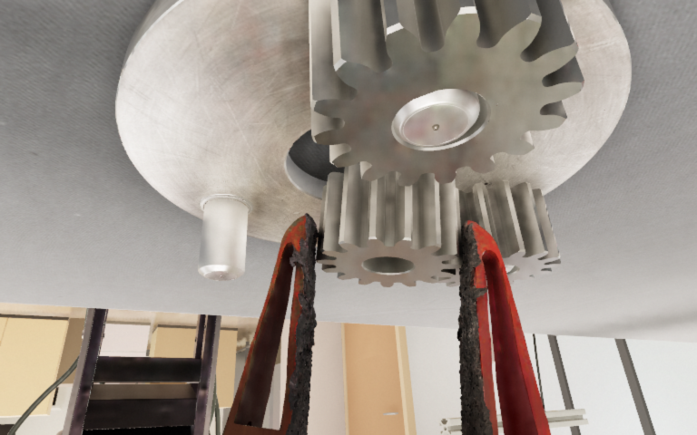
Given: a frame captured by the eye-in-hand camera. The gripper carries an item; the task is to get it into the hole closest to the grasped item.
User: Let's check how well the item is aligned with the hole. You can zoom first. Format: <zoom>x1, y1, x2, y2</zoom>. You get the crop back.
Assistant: <zoom>180, 60, 510, 390</zoom>
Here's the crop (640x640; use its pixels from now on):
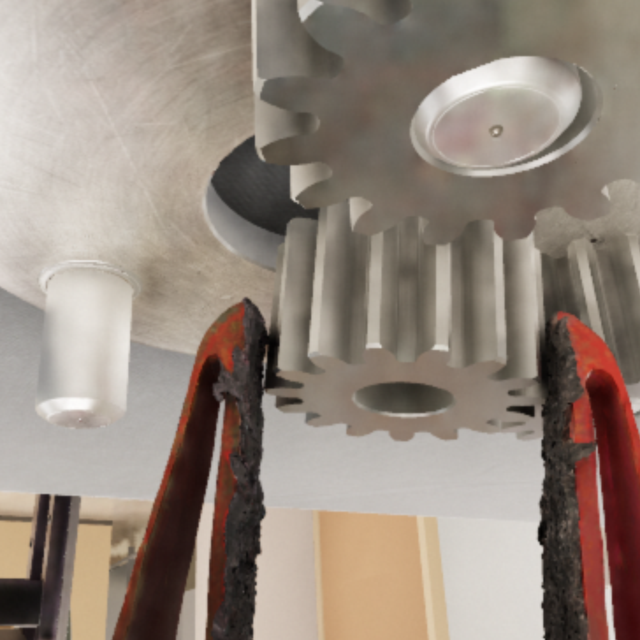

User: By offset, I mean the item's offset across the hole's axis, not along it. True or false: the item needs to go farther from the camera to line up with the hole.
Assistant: False
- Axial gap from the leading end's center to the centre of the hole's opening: 4 mm
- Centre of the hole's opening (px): (369, 208)
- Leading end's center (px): (406, 255)
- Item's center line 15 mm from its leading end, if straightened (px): (415, 339)

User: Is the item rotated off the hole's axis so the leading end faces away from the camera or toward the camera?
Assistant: Away

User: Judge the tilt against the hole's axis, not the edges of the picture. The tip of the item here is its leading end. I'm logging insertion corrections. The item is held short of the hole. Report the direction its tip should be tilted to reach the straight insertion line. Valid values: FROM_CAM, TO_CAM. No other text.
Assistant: TO_CAM
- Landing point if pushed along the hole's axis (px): (404, 234)

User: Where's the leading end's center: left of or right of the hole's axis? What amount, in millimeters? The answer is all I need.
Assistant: Right, 5 mm

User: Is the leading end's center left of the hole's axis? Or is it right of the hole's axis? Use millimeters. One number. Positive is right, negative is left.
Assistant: 5
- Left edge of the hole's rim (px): (209, 224)
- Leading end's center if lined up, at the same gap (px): (371, 230)
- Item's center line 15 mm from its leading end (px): (405, 339)
